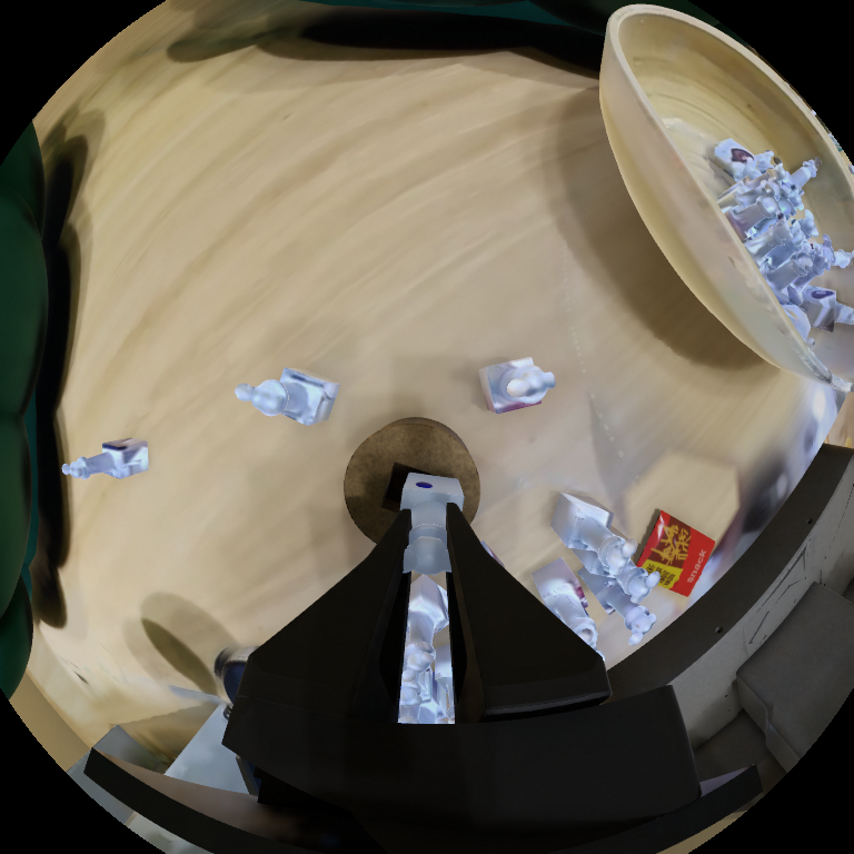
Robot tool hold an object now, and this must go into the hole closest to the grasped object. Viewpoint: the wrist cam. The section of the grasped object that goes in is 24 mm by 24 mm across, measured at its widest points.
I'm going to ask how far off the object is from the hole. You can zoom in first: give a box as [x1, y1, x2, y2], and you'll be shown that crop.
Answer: [310, 420, 520, 630]
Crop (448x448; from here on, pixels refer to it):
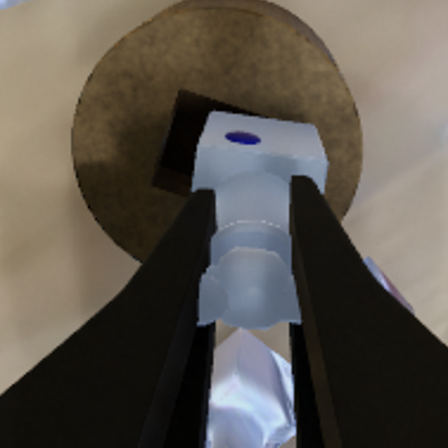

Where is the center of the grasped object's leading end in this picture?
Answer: [256, 168]

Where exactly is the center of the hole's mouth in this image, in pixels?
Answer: [215, 154]

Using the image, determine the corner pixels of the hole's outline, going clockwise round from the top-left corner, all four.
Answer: [179, 87], [283, 122], [249, 218], [148, 185]

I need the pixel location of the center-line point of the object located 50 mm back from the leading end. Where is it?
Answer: [252, 247]

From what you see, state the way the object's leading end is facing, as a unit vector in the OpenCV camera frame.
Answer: [0.02, -0.05, 1.00]

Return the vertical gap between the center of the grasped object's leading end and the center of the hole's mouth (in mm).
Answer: 1.8 mm

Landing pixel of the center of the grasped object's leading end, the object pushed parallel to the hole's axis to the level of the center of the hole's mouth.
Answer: [256, 166]

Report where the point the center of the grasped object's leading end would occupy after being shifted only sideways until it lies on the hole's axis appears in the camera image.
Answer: [214, 156]

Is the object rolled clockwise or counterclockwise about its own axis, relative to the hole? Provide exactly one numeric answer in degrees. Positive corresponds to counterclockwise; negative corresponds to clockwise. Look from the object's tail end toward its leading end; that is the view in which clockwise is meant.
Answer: 10

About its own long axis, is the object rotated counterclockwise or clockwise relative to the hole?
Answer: counterclockwise

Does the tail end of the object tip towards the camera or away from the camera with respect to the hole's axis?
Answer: towards

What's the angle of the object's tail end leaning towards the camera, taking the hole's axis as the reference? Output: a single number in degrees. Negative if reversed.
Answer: 3

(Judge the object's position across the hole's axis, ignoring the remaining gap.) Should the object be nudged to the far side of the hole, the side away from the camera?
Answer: No

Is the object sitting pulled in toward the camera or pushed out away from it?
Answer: Pushed out away from the camera, 1.1 mm.

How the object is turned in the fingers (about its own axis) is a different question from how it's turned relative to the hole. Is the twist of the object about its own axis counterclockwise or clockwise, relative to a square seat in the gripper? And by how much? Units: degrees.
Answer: clockwise, 8°
